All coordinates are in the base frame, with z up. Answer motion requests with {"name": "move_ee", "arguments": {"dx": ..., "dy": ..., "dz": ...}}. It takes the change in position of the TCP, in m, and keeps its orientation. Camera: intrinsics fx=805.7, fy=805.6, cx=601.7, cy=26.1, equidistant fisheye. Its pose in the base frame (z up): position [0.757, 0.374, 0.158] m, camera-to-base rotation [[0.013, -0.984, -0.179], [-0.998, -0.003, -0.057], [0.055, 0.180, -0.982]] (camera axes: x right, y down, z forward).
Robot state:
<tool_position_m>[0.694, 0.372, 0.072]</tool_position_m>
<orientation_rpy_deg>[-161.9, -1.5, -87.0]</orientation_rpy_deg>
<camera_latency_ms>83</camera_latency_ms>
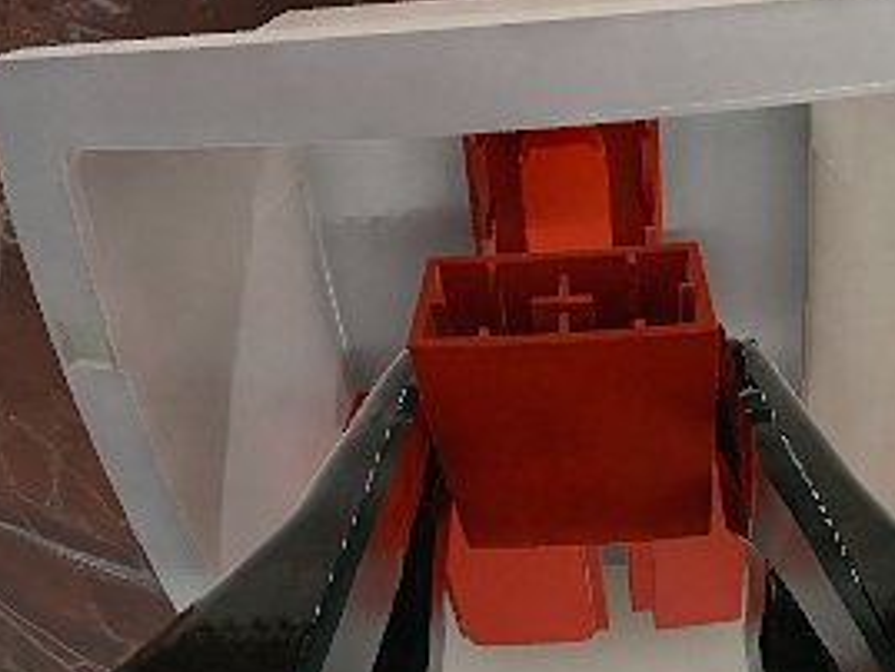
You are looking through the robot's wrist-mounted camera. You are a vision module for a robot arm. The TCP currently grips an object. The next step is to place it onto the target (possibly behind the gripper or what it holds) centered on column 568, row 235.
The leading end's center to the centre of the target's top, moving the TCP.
{"name": "move_ee", "arguments": {"dx": 0.003, "dy": 0.000, "dz": -0.035}}
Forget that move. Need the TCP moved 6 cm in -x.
{"name": "move_ee", "arguments": {"dx": -0.060, "dy": 0.000, "dz": 0.000}}
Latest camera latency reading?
83 ms
